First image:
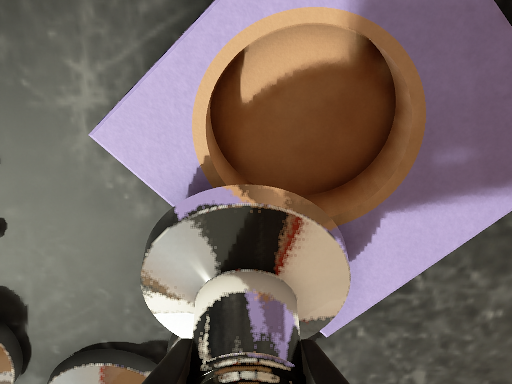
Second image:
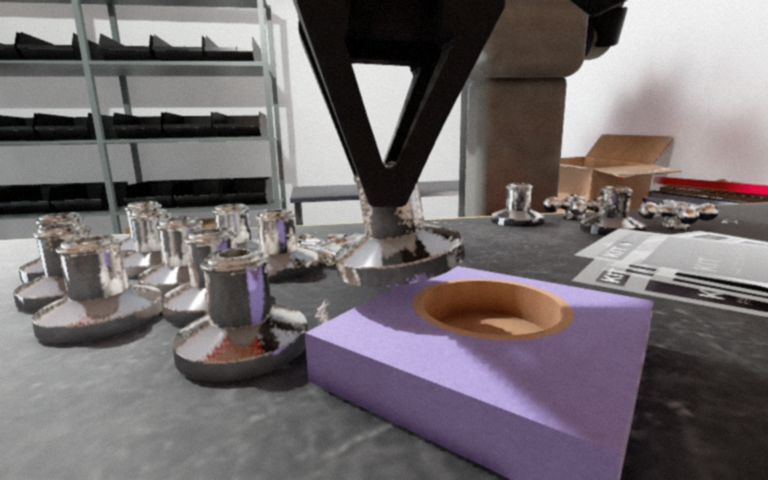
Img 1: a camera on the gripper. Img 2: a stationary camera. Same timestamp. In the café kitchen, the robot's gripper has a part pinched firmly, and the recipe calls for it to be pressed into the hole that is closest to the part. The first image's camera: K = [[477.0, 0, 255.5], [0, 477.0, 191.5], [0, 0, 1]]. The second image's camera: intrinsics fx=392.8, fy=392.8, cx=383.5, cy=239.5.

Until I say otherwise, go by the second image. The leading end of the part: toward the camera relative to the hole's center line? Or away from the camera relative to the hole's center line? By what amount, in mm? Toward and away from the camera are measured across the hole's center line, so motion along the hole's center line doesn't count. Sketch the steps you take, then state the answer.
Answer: The second image: leading end at [400, 261], hole at [489, 303]
The first image: leading end at [246, 267], hole at [308, 131]
Let g be the gap along the axis, d the offset away from the second image's camera, and s the offset to the right in the second image
s ≈ -38.3 mm
In the second image it looks 15.2 mm out along the axis: 0.93 g + 0.37 d + 0.04 s = 15.2
In the first image it looks -28.3 mm across the axis (right is positive): -0.79 d + 0.62 s = -28.3
Solving: g = 15.7 mm, d = 5.8 mm
=> Away, 5.8 mm
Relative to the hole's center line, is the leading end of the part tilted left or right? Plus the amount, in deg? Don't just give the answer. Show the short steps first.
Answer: Leading end at [400, 261]
30 mm back along its center line: [389, 195]
If it were straight, that would be at [399, 193]
The difference has a component of 9.9 px left
At about 2.33 px/mm, that's 9.9 / 2.33 = 4.2 mm
Its back end leans asin(4.2 / 30) = 8° that way, so its leading end points right
=> Right, 8°
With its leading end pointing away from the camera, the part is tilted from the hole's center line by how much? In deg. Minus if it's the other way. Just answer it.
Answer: 3
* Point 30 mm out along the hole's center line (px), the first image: [323, 176]
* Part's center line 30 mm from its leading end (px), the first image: [245, 359]
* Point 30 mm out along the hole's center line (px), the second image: [492, 234]
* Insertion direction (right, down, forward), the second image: [0.02, 0.97, 0.23]
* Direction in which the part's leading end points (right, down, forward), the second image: [0.17, 0.95, 0.26]
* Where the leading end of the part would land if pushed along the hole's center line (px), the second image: [400, 294]
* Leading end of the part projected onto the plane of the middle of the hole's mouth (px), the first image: [246, 236]
